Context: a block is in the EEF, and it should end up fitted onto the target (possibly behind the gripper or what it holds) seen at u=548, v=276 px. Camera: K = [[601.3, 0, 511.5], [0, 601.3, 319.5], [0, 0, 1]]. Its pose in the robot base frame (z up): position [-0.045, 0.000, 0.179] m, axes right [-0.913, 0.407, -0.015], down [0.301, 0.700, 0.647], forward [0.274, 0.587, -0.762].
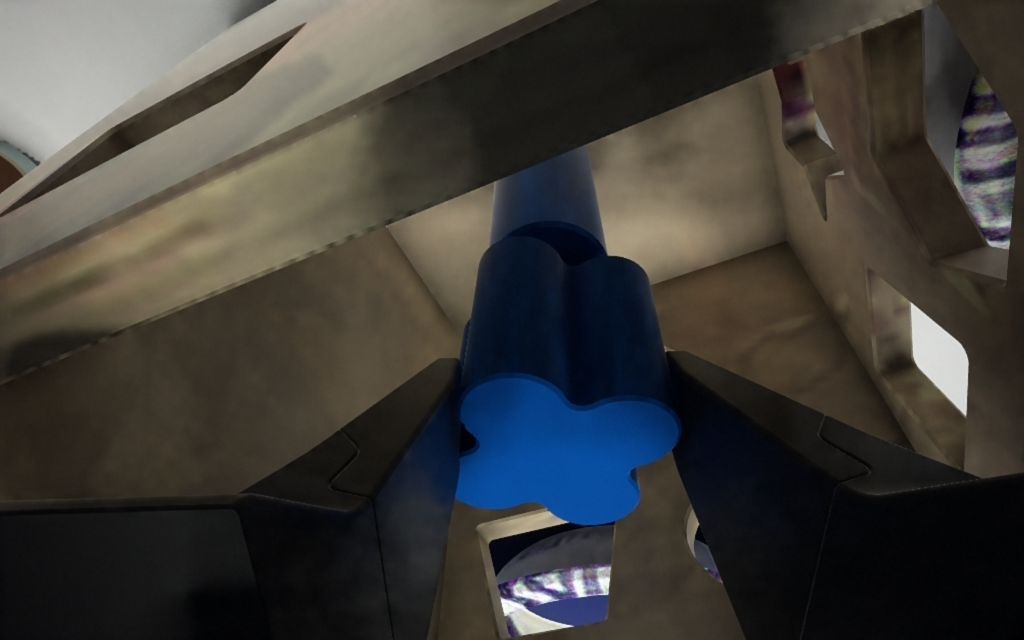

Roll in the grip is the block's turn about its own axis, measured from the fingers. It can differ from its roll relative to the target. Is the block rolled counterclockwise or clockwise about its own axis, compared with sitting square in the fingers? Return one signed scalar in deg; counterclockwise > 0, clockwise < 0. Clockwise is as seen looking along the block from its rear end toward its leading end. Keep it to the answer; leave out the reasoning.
-14
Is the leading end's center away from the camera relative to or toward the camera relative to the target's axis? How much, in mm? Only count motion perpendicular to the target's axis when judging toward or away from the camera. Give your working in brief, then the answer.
Leading end at [552, 313], target at [548, 276]
Gap along the axis ≈ 13.2 mm
Pushed straight on, it lands at [550, 277]
Its miss has a component of 1.8 px away from the camera
Scale that way ≈ 3.41 px/mm
Offset = 1.8 / 3.41 = 0.5 mm
Final answer: away, 0.5 mm
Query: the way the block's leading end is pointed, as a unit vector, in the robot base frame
[-0.02, 0.02, -1.00]
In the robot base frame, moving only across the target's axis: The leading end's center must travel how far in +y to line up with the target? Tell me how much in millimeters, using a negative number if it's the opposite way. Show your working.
Move right ≈ -0.5 mm, along [-0.94, 0.33, 0.00]
Move away from the camera ≈ -0.5 mm, along [0.33, 0.94, 0.00]
y: -0.5 × 0.33 + -0.5 × 0.94 = -0.6 mm
Final answer: -0.6
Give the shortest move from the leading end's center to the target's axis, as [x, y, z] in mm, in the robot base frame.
[0.3, -0.7, 0.0]
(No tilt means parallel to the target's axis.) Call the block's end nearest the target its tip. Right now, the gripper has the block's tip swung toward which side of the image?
Right
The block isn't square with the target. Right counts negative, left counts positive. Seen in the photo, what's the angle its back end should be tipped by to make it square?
-2°
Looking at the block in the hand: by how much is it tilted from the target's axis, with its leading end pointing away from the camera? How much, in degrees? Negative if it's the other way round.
1
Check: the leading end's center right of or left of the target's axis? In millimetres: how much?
right, 0.5 mm
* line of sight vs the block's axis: 39°
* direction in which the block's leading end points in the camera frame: [0.04, -0.64, 0.77]
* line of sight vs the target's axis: 36°
